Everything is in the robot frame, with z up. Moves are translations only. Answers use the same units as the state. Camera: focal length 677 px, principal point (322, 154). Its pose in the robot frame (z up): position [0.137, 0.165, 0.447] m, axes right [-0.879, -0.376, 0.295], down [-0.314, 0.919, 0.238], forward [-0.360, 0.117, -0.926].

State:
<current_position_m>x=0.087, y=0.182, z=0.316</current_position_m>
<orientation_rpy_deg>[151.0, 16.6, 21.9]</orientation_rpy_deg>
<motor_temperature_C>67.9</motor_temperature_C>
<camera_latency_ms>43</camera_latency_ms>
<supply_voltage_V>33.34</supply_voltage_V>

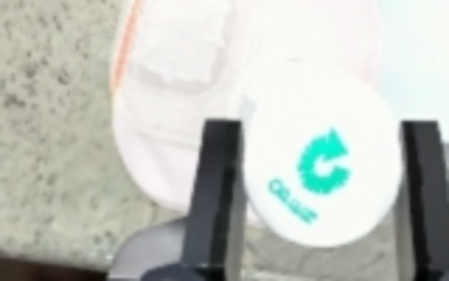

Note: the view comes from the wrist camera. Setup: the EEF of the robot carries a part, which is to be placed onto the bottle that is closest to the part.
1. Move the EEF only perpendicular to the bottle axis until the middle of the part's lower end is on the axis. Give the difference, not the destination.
x=0.001, y=-0.002, z=0.000

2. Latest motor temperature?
67.9 C
